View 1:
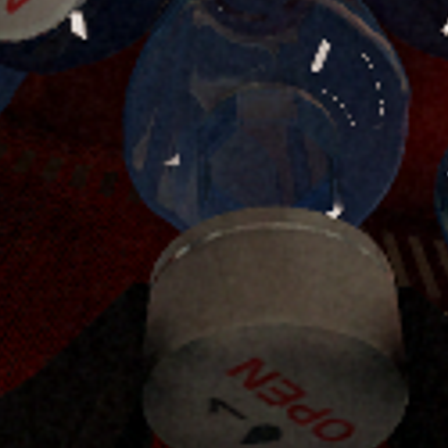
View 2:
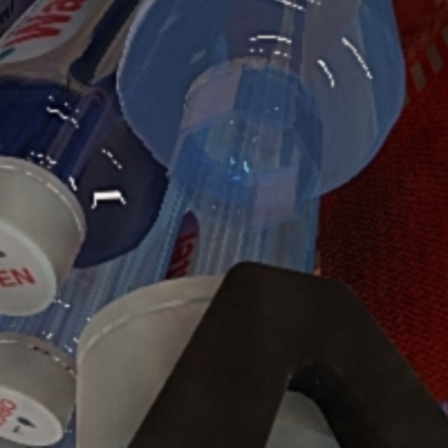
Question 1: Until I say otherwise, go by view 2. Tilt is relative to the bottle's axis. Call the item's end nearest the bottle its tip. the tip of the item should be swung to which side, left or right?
right

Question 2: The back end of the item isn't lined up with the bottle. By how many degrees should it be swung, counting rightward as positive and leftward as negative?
-15°

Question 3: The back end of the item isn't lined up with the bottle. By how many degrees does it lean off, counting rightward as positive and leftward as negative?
+15°

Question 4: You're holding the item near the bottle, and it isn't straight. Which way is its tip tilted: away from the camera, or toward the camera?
toward
